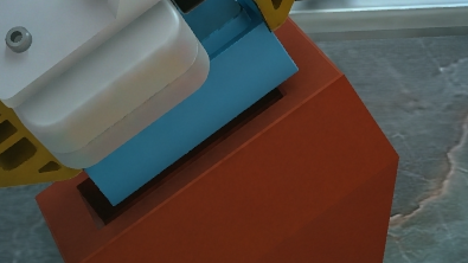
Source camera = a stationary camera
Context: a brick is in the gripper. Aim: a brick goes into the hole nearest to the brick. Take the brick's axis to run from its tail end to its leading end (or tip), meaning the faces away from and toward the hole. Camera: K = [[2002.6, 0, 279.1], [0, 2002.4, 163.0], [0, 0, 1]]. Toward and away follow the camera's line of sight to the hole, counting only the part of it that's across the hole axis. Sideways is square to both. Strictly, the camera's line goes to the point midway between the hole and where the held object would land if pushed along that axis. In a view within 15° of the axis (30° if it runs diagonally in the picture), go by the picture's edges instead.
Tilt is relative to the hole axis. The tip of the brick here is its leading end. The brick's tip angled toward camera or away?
away

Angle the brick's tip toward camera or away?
toward

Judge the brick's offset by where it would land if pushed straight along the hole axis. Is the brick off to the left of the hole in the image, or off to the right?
It's off to the right.

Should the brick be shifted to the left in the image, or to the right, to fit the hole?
It should be shifted to the left.
